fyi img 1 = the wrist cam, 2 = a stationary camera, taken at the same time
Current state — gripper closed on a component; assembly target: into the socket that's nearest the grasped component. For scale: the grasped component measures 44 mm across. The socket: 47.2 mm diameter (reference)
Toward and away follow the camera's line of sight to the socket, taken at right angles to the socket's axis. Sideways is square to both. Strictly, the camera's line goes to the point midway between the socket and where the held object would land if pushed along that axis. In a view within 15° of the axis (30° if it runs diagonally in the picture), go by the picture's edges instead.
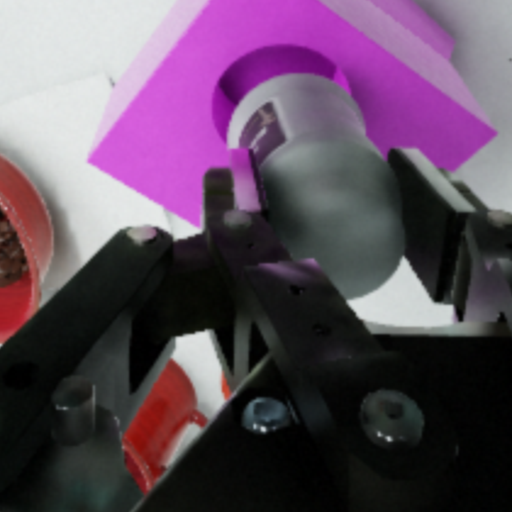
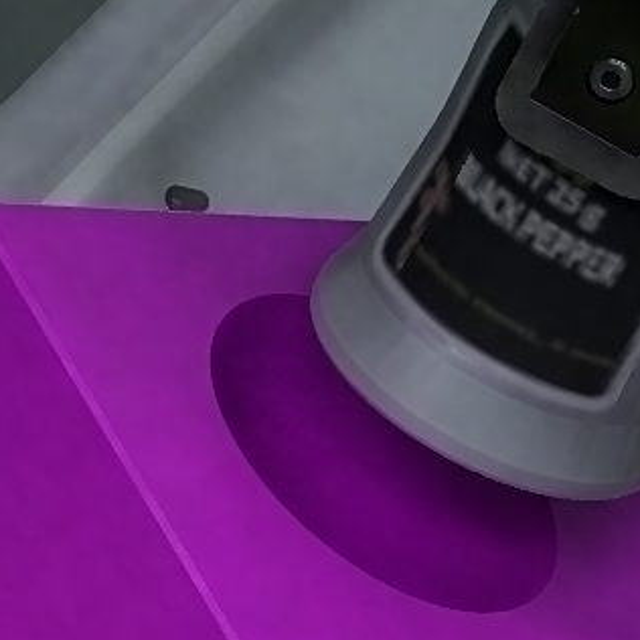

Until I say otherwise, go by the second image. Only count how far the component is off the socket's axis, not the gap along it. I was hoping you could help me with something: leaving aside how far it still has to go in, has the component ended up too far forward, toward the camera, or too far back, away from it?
back
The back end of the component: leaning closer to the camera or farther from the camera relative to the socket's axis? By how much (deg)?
Farther, 3°
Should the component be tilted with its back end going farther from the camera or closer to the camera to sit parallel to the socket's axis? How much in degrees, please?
Closer, 3°
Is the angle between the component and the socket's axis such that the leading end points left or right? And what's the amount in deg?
Right, 11°
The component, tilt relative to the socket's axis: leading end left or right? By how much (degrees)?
Right, 11°
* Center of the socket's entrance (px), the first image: (280, 108)
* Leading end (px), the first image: (295, 137)
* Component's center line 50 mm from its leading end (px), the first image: (325, 209)
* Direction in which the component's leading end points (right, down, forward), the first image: [0.02, -0.34, 0.94]
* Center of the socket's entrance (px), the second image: (385, 451)
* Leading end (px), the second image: (484, 381)
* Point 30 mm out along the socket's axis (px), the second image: (539, 273)
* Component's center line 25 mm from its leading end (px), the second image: (583, 203)
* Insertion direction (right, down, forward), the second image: [-0.53, 0.65, 0.55]
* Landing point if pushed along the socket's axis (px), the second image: (420, 454)
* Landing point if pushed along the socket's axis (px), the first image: (292, 117)
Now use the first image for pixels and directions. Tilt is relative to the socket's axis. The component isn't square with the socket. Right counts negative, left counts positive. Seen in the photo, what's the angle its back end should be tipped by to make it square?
5°
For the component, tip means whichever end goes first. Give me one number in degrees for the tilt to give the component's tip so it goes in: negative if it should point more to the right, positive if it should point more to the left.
-5°
